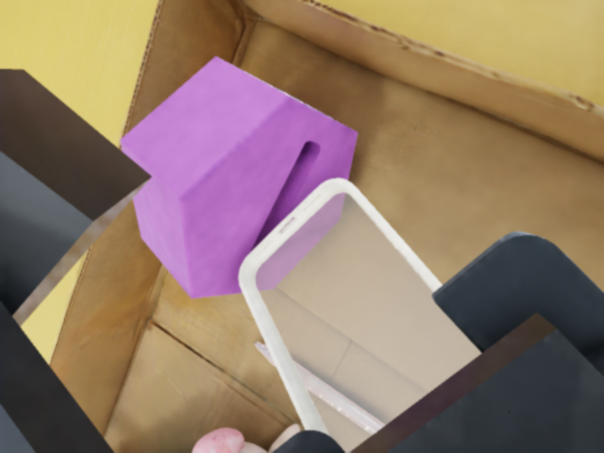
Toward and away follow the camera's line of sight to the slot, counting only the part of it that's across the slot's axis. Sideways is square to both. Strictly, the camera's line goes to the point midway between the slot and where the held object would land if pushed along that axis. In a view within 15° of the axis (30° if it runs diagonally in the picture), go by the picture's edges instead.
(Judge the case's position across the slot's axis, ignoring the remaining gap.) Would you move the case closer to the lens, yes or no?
No

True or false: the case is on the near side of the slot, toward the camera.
True

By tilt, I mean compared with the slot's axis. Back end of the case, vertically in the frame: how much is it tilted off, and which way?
14°, down

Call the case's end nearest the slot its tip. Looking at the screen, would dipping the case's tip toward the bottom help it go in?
Yes

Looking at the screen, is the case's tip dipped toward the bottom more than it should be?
No

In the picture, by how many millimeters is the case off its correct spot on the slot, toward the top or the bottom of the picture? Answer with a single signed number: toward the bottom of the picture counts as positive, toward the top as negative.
+2.4 mm

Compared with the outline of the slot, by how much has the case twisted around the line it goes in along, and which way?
Clockwise, 13°.

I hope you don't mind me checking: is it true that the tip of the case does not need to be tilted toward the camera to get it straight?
No
